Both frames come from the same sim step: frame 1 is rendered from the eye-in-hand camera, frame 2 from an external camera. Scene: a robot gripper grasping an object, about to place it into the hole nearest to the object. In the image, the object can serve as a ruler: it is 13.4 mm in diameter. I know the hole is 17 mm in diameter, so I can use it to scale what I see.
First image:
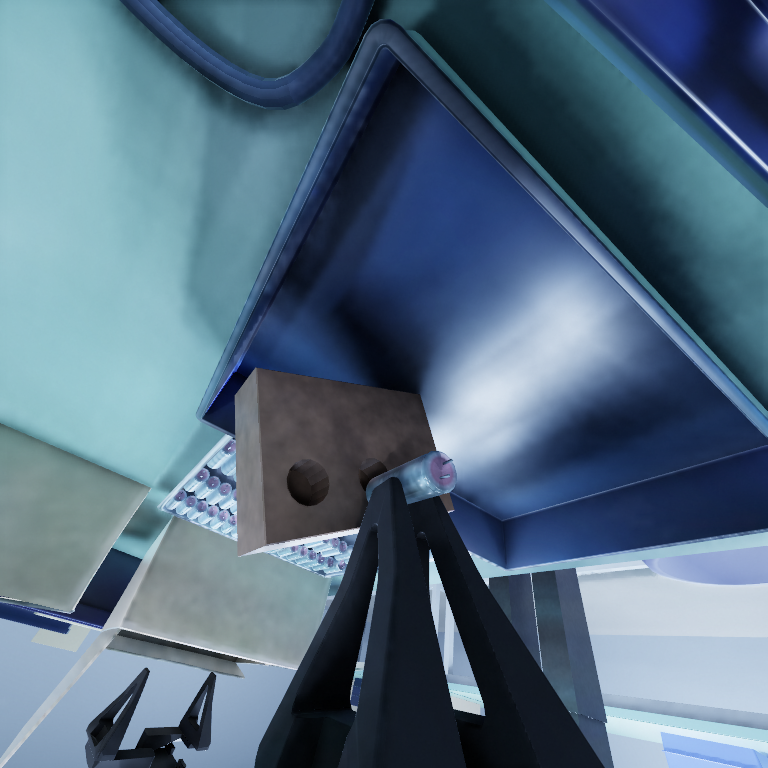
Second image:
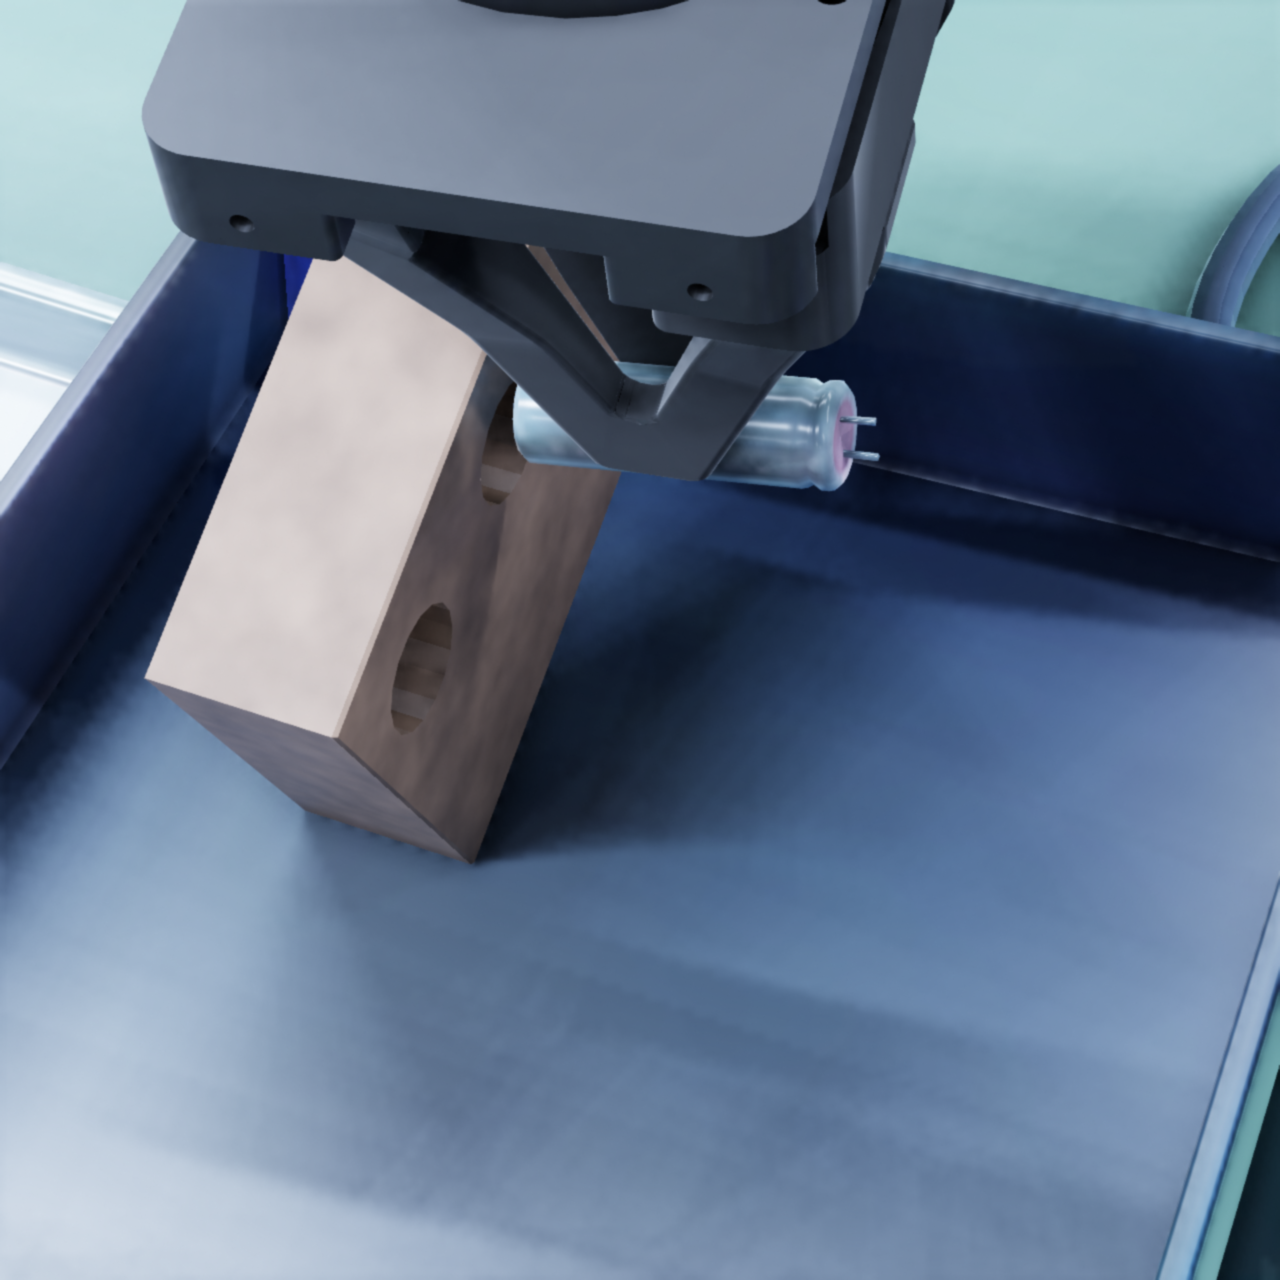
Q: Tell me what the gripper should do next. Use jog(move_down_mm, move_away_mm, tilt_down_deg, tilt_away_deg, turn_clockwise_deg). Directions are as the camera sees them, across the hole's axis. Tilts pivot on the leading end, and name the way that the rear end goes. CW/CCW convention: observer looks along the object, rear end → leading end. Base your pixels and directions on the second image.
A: jog(4.6, 6.7, 10, 1, 0)
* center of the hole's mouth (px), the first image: [375, 477]
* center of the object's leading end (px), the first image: [379, 493]
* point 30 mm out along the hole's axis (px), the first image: [423, 454]
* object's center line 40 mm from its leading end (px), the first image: [440, 471]
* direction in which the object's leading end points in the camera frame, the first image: [-0.50, 0.43, 0.75]
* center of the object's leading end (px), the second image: [530, 408]
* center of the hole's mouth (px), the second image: [509, 440]
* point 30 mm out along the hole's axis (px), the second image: [728, 502]
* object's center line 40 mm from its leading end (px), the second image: [839, 435]
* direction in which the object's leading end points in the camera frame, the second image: [-0.95, -0.10, 0.30]
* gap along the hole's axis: 3.8 mm
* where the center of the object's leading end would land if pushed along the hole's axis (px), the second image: [502, 400]
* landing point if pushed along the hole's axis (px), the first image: [373, 496]
